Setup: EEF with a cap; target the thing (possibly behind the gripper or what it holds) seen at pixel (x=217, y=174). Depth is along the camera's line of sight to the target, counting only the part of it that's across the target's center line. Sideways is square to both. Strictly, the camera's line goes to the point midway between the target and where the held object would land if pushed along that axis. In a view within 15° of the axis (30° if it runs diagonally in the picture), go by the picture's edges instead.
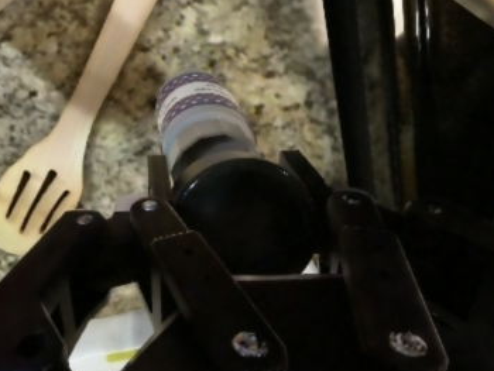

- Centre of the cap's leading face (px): [230, 213]
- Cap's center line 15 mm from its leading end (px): [239, 226]
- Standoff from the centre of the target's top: 36.4 mm
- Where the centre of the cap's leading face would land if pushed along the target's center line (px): [214, 169]
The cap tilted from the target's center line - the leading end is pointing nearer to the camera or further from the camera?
Further
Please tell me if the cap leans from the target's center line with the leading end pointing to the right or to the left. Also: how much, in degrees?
6° left
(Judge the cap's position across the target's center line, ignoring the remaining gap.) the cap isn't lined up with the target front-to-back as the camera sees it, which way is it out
forward, toward the camera
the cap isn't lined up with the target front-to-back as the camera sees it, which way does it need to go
back, away from the camera
